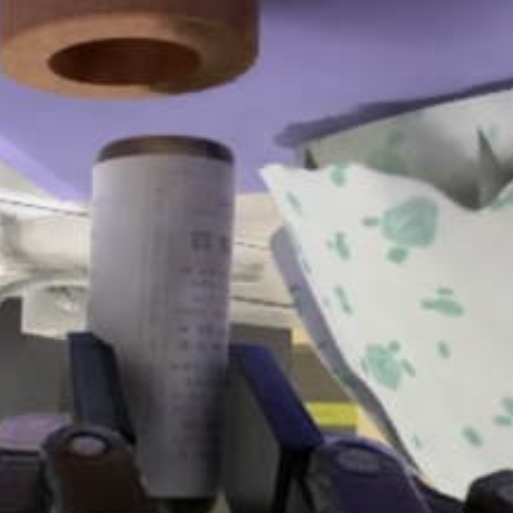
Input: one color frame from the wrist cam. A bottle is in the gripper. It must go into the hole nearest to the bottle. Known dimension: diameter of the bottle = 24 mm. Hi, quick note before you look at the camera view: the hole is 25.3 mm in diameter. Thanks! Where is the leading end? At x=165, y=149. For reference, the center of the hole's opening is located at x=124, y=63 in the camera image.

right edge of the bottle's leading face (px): x=236, y=150
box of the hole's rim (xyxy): [47, 37, 202, 86]
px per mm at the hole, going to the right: 6.1
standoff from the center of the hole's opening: 13 mm
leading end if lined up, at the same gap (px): x=122, y=140
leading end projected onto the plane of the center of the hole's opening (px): x=167, y=74
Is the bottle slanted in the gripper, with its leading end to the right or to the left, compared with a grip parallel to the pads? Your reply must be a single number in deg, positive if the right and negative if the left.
0
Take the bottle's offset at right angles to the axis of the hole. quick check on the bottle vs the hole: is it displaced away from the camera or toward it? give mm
away from the camera, 6 mm
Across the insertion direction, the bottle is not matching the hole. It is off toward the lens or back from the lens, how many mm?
Back from the lens, 6 mm.
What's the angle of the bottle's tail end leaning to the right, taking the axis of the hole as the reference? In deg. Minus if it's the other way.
-2
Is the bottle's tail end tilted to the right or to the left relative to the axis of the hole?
left
